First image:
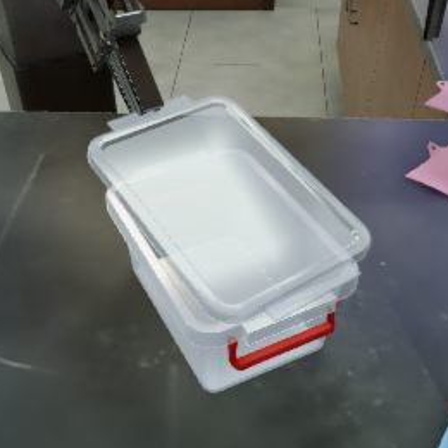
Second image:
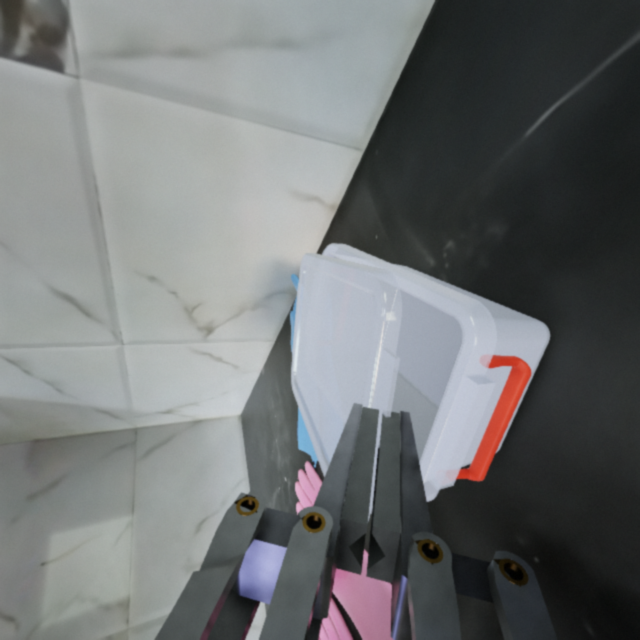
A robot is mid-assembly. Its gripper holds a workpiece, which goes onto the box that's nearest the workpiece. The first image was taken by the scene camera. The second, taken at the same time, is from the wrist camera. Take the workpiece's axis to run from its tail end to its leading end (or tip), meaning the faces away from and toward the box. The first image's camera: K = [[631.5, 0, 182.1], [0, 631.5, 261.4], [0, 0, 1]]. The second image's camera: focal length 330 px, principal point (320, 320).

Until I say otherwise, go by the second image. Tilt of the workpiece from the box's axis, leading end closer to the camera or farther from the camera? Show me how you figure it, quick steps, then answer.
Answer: If it were straight, the workpiece would be seen about 63° from end-on
It's seen about 73° from end-on
Its tail end leans 73 - 63 = 10° farther from the camera, so its leading end points closer to the camera
Answer: Closer
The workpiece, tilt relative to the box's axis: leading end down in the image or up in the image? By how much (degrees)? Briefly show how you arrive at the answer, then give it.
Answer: Leading end at (328, 353)
10 mm back along its center line: (316, 353)
If it were straight, that would be at (316, 354)
The difference has a component of 0.7 px up in the image
At about 1.33 px/mm, that's 0.7 / 1.33 = 0.5 mm
Its tail end leans asin(0.5 / 10) = 3° that way, so its leading end points down in the image
Answer: 3° down
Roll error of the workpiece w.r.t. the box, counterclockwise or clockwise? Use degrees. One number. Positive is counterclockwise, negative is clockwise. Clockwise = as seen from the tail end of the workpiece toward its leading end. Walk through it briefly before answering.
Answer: Across its leading end, its midline runs from (319, 437) to (339, 258)
Matched to the box, that would run from (316, 429) to (343, 261)
So it's rolled about 8° counterclockwise
Answer: +8
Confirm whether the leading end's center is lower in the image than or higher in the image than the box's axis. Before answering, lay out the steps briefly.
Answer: Leading end at (328, 353), box at (357, 349)
Gap along the axis ≈ 26.9 mm
Pushed straight on, it lands at (358, 352)
Its miss has a component of 2.8 px down in the image
Scale that way ≈ 1.25 px/mm
Offset = 2.8 / 1.25 = 2.2 mm
Answer: Lower
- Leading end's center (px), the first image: (222, 197)
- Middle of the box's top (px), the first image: (222, 226)
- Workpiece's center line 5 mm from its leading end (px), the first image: (223, 193)
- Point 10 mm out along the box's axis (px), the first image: (222, 216)
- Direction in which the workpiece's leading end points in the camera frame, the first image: [-0.07, 0.61, 0.79]
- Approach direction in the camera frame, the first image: [0.05, 0.72, 0.69]
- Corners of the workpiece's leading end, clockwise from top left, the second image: (309, 251), (408, 274), (365, 547), (297, 384)
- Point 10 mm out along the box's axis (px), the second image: (347, 350)
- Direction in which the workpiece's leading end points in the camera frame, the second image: [0.97, 0.04, 0.26]
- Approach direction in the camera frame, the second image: [0.90, 0.00, 0.43]
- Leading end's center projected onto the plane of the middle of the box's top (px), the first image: (222, 224)
